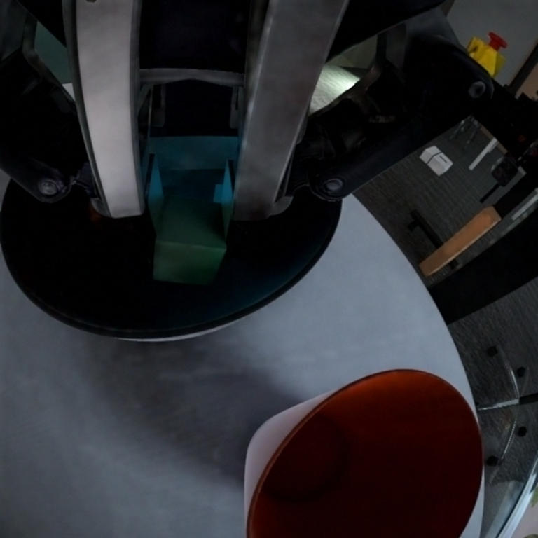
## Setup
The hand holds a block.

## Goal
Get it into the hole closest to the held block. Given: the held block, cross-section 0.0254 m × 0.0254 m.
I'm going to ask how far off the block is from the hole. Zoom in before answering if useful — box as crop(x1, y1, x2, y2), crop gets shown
crop(130, 170, 280, 320)
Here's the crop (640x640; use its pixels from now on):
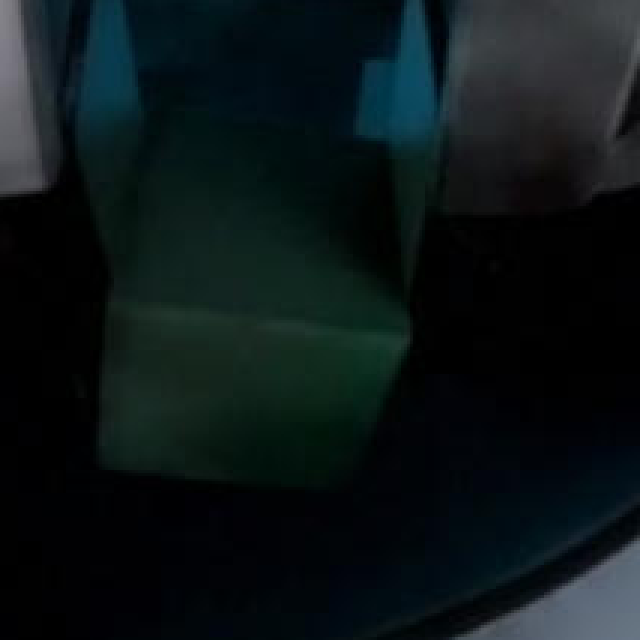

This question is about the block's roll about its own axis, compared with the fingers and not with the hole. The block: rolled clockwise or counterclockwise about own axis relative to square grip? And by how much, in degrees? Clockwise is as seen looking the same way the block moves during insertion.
Clockwise, 10°

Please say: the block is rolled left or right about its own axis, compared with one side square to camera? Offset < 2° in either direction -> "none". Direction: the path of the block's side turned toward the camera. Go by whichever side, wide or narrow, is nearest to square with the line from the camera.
Right

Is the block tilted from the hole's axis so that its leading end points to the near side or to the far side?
Far side

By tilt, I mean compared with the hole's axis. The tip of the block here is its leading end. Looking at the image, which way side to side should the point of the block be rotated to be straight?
Left

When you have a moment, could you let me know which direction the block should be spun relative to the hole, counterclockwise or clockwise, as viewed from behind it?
Counterclockwise

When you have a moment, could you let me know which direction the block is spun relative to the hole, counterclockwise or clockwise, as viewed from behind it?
Clockwise

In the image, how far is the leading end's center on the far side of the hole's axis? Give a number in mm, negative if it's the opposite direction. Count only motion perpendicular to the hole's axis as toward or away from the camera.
+1.7

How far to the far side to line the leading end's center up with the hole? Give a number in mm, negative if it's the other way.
-1.7

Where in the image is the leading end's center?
(253, 207)

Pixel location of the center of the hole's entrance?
(247, 163)

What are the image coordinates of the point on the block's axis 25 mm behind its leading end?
(239, 409)

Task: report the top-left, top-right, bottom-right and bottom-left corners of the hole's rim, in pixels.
(98, 72), (401, 59), (369, 238), (119, 256)

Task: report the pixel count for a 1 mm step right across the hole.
9.6

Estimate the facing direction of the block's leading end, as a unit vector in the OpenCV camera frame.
[-0.13, -0.83, 0.54]

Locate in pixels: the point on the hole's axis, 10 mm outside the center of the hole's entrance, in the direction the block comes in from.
(254, 240)

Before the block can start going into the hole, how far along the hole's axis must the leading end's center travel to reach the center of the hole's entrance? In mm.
4.5 mm

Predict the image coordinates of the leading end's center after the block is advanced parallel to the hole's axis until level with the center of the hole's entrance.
(250, 173)

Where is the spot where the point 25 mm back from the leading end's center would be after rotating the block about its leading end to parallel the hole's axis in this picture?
(277, 423)
